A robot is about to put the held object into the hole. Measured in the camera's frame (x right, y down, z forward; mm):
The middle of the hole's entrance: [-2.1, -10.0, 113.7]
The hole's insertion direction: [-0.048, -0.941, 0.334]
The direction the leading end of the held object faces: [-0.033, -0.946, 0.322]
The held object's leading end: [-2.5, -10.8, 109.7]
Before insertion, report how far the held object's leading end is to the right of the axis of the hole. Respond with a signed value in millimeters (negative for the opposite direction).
0
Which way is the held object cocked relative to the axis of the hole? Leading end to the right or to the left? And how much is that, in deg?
right, 1°
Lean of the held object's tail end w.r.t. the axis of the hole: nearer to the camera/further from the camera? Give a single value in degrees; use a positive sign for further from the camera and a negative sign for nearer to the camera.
1
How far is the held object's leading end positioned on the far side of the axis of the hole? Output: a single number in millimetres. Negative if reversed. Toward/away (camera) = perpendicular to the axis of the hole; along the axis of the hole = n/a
-4
